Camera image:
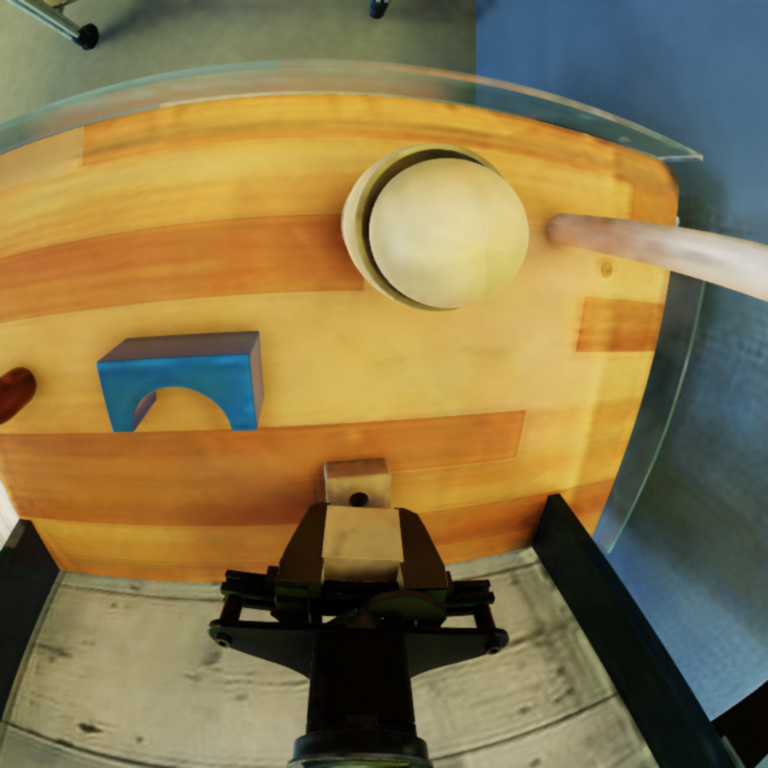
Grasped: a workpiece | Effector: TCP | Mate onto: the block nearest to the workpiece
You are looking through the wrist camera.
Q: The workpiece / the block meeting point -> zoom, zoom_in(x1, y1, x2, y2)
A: zoom_in(280, 440, 470, 630)
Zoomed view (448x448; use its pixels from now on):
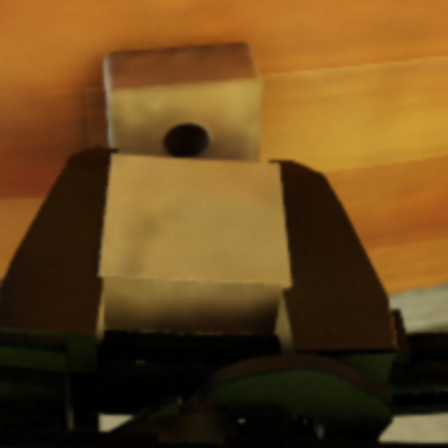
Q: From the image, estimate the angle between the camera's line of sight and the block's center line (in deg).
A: 41
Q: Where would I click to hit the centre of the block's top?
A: [187, 144]
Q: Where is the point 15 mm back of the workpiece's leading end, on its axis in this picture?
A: [190, 275]
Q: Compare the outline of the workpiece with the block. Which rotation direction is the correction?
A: Counterclockwise
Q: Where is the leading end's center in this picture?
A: [190, 215]
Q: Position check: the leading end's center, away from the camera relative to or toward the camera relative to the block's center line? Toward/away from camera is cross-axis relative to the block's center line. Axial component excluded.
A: Away
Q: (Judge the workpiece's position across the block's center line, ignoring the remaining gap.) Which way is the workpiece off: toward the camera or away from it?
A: Away from the camera, 2.4 mm.
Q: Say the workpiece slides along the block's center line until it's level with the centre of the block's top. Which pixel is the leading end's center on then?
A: [179, 155]
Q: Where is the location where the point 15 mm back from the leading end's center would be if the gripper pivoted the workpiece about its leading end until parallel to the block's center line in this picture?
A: [202, 274]
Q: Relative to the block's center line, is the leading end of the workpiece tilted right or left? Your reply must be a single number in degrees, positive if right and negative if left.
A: 8
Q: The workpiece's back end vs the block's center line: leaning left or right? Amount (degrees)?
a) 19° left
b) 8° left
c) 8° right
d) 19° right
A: b
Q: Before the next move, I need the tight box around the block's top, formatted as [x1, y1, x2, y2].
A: [106, 79, 265, 203]
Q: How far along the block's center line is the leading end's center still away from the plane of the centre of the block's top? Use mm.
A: 17.1 mm
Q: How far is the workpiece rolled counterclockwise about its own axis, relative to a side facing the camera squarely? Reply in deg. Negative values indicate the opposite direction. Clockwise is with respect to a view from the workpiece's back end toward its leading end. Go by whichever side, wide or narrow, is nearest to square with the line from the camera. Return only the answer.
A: -3
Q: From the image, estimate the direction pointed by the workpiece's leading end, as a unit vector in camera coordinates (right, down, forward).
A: [-0.04, -0.41, 0.91]
